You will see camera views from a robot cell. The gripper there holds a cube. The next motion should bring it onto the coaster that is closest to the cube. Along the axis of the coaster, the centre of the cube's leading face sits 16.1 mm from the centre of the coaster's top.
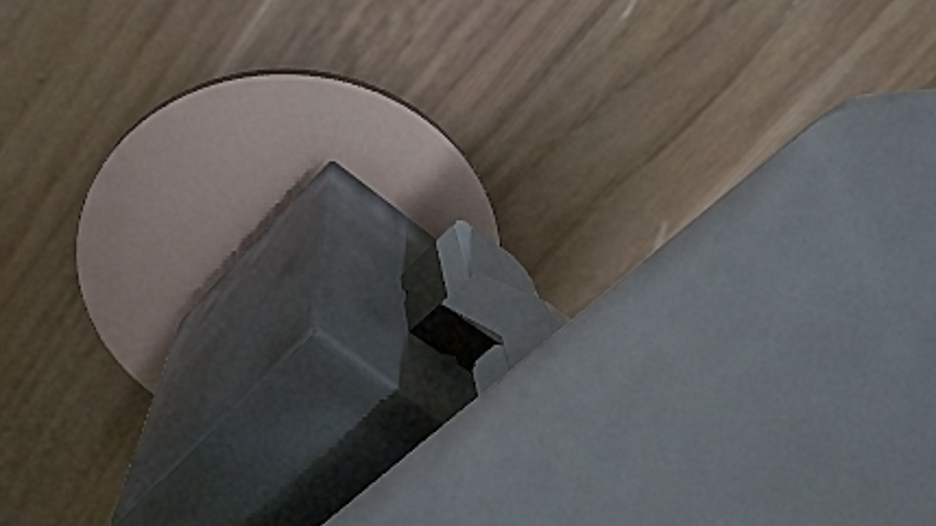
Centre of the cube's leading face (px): (353, 317)
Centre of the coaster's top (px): (286, 274)
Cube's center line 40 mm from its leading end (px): (347, 465)
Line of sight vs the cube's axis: 37 degrees
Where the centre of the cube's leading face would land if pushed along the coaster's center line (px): (350, 273)
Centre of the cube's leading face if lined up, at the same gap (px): (284, 317)
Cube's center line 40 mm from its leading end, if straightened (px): (363, 465)

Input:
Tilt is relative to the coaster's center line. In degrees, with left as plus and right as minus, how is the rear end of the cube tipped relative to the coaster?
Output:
+4°

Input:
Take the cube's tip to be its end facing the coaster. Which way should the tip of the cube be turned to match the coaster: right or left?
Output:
Left
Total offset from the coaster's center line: 14.7 mm
